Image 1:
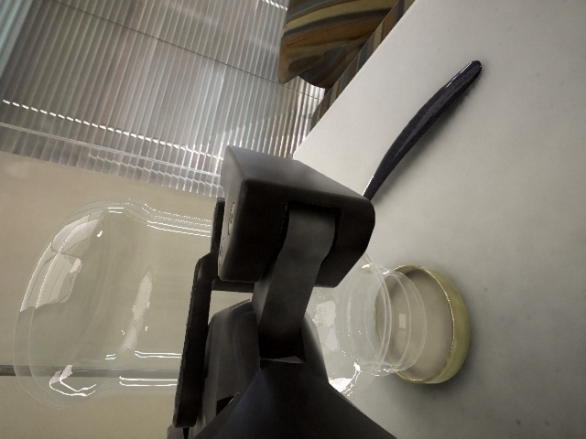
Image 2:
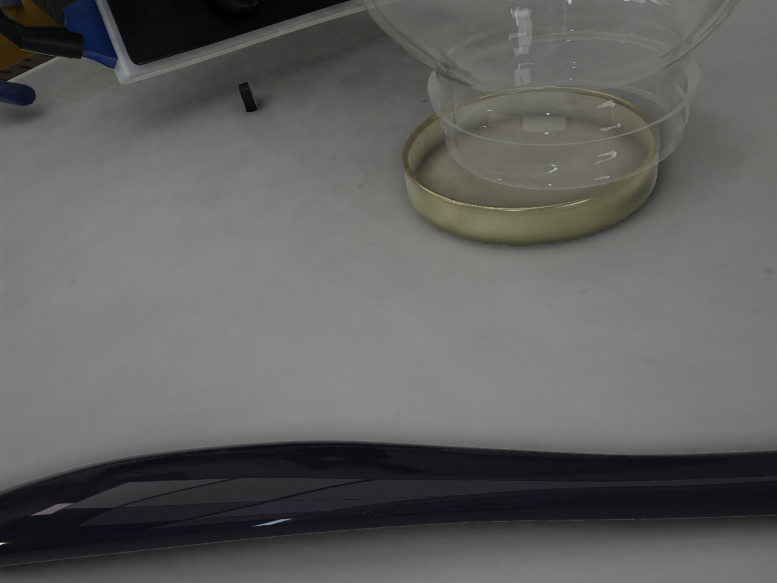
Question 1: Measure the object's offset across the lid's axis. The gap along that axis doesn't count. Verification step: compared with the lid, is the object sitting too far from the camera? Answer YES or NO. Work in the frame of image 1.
YES
